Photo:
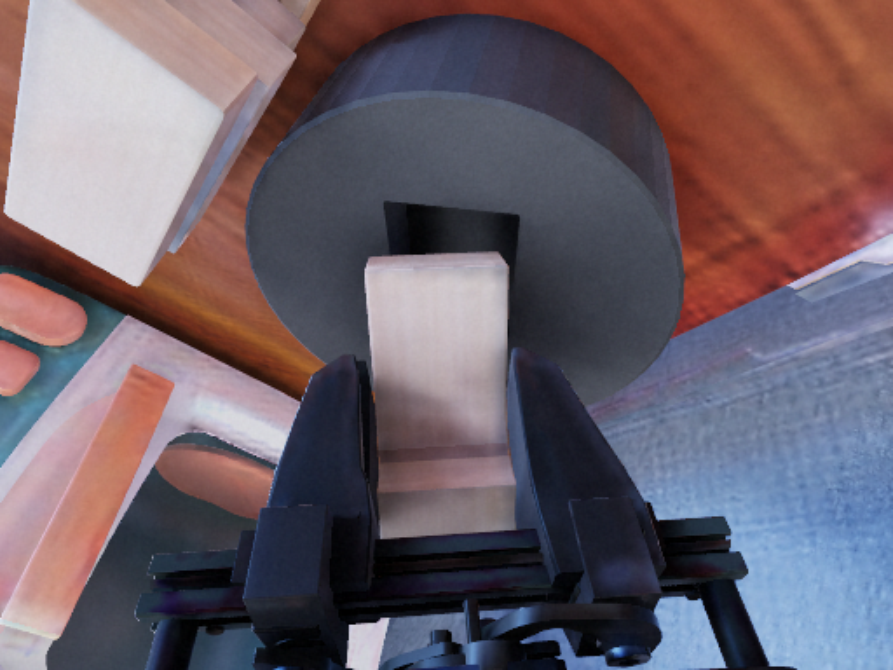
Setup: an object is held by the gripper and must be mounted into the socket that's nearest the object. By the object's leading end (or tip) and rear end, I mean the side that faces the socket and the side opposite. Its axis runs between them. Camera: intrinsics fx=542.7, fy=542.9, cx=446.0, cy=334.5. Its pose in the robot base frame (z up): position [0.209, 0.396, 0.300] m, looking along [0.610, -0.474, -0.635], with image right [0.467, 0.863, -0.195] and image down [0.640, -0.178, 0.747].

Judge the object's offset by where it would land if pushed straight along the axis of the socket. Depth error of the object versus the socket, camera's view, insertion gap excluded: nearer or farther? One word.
farther
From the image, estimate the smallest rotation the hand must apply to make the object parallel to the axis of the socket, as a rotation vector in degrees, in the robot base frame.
[26, 19, 0]
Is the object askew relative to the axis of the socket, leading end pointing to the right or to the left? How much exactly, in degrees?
Left, 9 deg
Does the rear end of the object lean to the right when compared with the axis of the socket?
Yes
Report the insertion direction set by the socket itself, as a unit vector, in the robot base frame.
[0.00, 0.00, -1.00]
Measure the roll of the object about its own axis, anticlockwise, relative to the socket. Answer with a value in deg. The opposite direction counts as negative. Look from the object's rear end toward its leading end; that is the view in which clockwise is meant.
2
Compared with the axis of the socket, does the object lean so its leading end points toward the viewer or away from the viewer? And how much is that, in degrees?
Away, 31 deg
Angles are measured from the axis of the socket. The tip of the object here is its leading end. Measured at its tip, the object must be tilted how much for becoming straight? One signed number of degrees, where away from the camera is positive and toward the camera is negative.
-31°
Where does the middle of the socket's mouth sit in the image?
[452, 304]
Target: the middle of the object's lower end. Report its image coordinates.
[438, 373]
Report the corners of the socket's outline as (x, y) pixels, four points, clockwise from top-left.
[382, 200], [520, 214], [504, 381], [405, 366]
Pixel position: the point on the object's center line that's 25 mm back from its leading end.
[444, 425]
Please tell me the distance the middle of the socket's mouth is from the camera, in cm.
14.2 cm
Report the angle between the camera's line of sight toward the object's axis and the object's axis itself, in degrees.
25 deg
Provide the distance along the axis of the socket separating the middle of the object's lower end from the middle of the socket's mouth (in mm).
18.8 mm
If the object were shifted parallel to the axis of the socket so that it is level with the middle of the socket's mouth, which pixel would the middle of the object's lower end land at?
[452, 317]
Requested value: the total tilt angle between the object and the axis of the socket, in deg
32 deg
